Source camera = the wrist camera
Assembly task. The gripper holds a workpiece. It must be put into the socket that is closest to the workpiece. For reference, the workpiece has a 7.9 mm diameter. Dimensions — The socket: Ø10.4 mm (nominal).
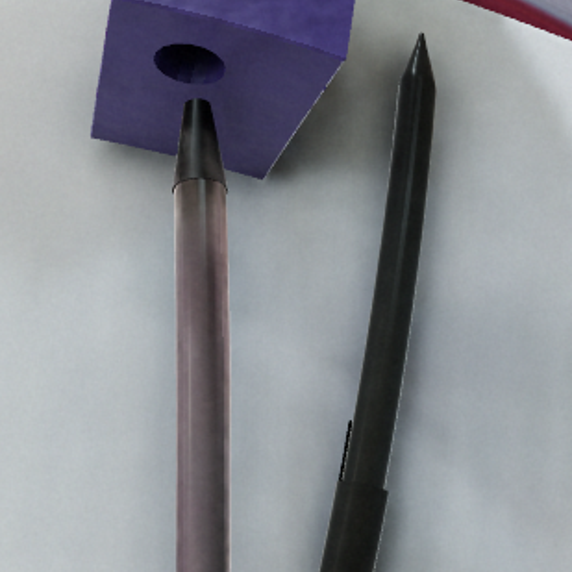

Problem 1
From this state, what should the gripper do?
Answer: Swing the workpiece's back end 11 degrees left and 3 degrees farther from the camera, pivoting on its leading end. Shift the workpiece 2 mm left and 5 mm closer to the camera. Then slide it straight in.

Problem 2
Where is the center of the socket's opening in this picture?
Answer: [189, 64]

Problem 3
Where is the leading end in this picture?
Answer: [197, 100]

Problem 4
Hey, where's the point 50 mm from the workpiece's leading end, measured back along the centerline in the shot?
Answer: [203, 402]

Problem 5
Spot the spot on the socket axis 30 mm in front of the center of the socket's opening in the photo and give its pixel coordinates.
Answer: [149, 230]

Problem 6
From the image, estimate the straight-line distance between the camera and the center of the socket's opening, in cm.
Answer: 12.6 cm

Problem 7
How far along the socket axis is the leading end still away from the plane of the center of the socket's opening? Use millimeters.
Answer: 3 mm

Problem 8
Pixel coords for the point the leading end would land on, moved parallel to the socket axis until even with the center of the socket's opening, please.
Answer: [200, 86]
